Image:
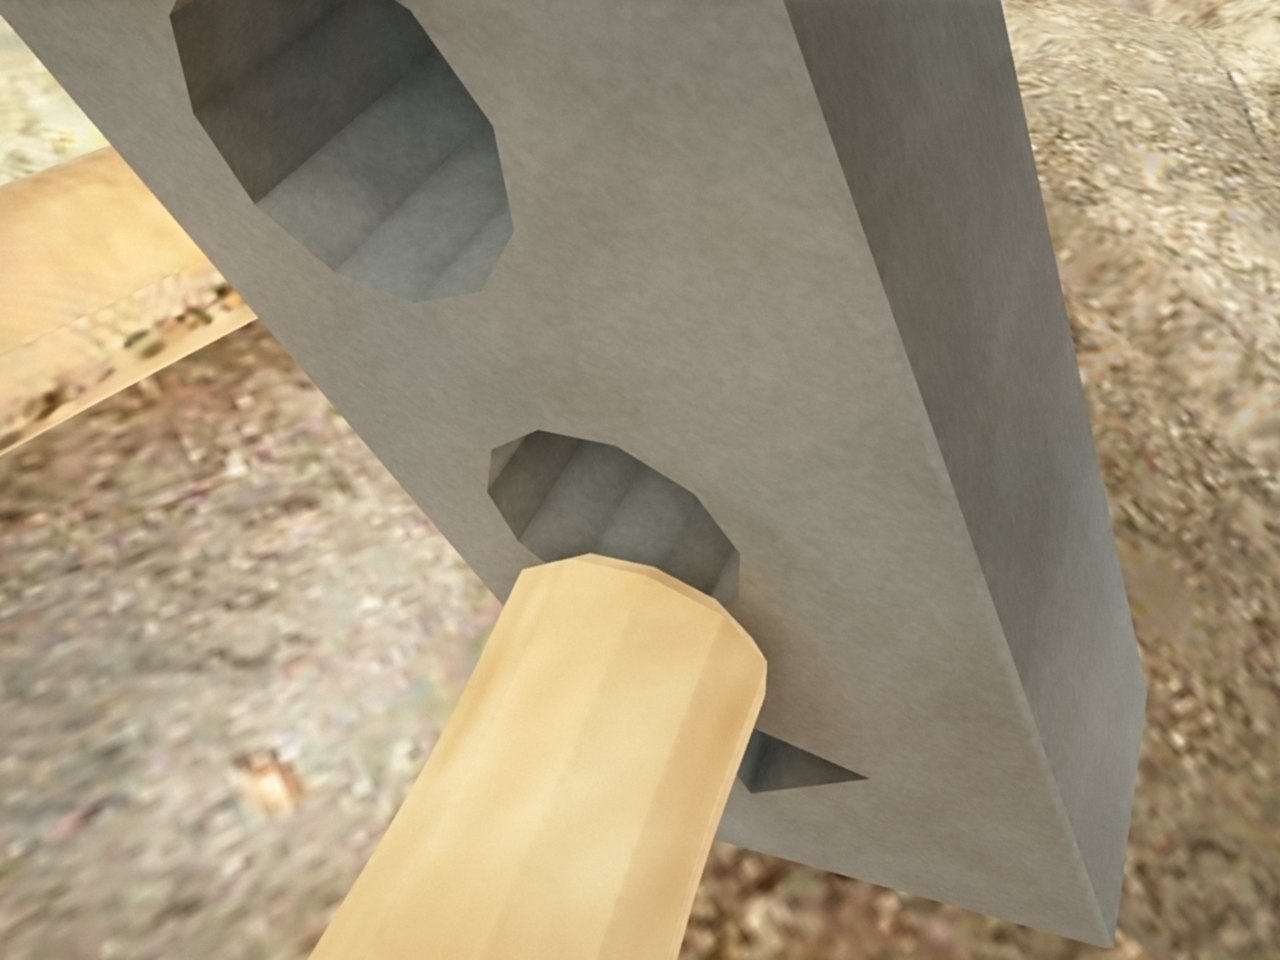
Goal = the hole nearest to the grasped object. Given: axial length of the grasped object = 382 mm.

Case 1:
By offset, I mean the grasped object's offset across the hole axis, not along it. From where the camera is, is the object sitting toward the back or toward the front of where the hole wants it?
back

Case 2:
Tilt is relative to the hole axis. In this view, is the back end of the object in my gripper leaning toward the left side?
No

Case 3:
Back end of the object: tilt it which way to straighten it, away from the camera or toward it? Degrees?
Toward the camera, 2°

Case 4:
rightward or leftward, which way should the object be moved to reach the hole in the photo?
leftward

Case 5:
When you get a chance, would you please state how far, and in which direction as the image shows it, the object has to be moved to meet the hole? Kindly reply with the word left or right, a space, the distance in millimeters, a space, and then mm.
left 9.0 mm
